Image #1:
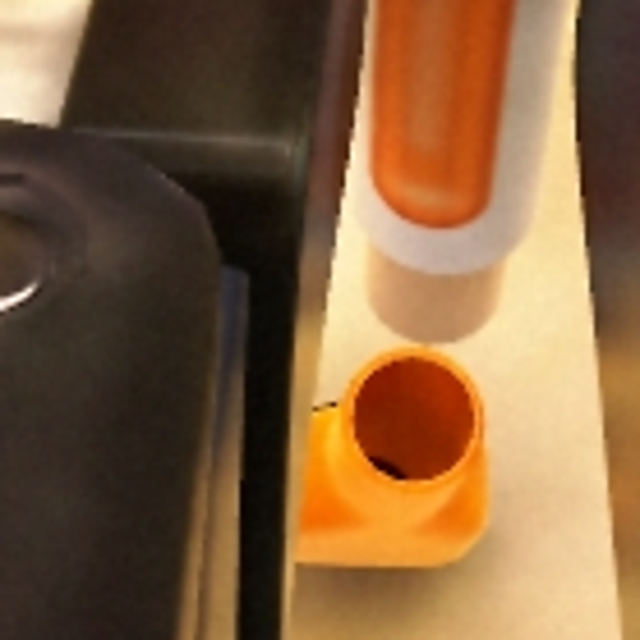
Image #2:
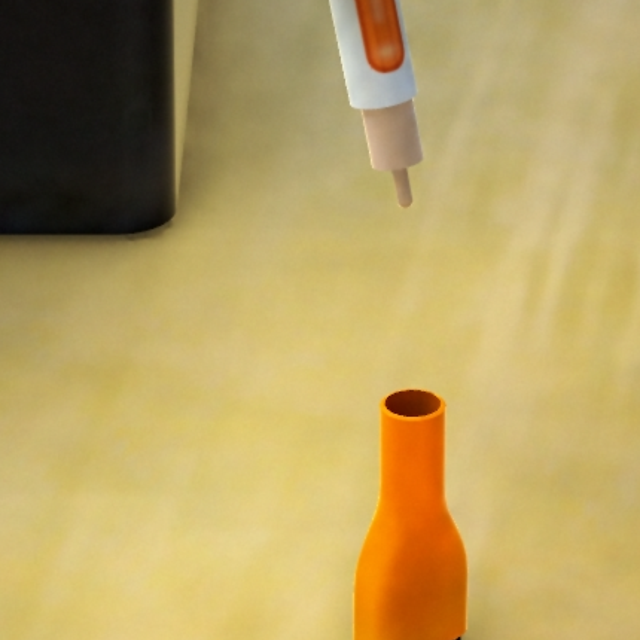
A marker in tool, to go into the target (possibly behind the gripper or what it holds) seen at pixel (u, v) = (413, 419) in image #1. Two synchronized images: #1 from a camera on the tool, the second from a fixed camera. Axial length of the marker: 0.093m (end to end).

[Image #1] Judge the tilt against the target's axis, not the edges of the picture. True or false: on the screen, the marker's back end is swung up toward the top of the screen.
True
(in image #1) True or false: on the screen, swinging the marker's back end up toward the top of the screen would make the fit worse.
True
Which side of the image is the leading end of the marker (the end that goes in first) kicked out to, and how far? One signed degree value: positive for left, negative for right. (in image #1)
-2.6°
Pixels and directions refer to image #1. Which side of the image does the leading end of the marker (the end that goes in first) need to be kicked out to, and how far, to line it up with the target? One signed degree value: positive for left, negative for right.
2.6°
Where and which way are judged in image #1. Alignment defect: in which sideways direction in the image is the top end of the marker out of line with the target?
Left
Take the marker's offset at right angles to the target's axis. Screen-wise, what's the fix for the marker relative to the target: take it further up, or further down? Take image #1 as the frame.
Take it further up on the screen.
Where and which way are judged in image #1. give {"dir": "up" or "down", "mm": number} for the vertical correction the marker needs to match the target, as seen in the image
{"dir": "up", "mm": 1}
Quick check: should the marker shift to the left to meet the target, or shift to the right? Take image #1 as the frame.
It should shift to the right.
